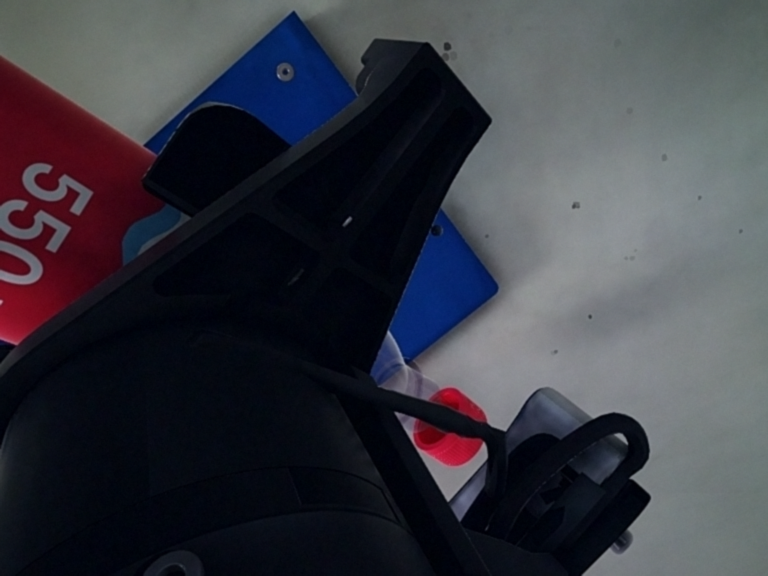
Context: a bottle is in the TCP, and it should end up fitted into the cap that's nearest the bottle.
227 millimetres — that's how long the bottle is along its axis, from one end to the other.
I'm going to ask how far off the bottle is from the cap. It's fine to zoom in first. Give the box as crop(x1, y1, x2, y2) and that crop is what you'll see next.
crop(370, 350, 480, 460)
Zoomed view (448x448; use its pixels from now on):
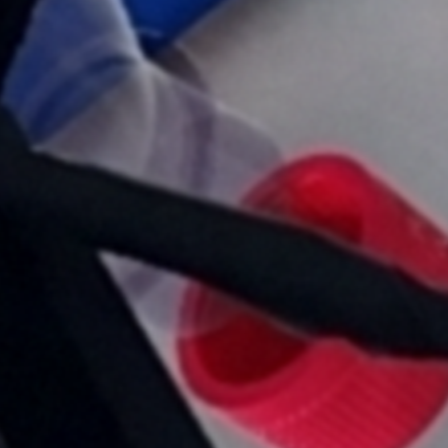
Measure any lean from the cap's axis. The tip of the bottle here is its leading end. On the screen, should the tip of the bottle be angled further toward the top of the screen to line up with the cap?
No
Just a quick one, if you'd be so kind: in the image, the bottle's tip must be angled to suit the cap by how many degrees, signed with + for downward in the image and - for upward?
+6.9°
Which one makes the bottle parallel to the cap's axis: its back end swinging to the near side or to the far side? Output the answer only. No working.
Far side
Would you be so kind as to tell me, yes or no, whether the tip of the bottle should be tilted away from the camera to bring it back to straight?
No
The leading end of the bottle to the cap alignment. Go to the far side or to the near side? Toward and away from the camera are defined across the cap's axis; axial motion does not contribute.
Near side
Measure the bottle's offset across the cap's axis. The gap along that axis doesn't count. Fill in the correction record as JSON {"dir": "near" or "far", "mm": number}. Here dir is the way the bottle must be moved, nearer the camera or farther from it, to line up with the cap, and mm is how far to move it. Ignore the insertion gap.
{"dir": "near", "mm": 2}
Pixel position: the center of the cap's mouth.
(275,276)
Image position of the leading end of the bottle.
(201,223)
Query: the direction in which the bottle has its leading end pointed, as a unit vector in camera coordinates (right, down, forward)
[0.69, 0.46, 0.56]
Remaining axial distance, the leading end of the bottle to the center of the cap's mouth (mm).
11 mm
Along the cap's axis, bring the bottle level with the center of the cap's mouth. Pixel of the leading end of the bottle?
(268,271)
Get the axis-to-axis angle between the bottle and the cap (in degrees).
15.6
